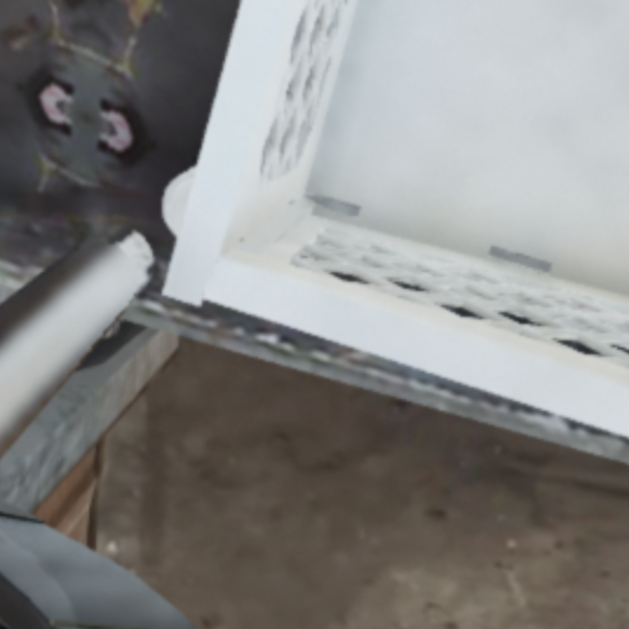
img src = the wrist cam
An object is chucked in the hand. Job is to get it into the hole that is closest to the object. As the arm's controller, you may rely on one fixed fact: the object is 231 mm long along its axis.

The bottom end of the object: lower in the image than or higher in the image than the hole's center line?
higher

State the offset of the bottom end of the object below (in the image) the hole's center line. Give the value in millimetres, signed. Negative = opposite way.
-2.0

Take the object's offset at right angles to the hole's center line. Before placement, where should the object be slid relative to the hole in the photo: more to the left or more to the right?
It should be slid more to the left.

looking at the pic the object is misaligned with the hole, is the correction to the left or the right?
to the left

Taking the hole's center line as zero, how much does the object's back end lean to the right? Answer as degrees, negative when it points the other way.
5

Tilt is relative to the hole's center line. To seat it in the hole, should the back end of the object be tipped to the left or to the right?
left

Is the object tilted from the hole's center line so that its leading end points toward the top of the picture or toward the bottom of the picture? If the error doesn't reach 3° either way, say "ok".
ok

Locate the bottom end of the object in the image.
(116, 262)

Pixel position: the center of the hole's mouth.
(198, 208)

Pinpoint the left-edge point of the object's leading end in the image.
(78, 261)

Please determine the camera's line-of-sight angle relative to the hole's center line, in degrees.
13°

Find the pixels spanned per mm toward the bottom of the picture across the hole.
3.7

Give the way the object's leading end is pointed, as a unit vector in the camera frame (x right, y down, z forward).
[0.21, -0.06, 0.98]

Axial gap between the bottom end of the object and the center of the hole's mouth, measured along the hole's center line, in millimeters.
Unclear when looking along the axis: roughly 87 to 131 mm. A look from the side would settle it.

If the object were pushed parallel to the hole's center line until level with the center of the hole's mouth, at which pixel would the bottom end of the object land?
(208, 200)

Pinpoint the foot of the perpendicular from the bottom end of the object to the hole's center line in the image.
(103, 271)
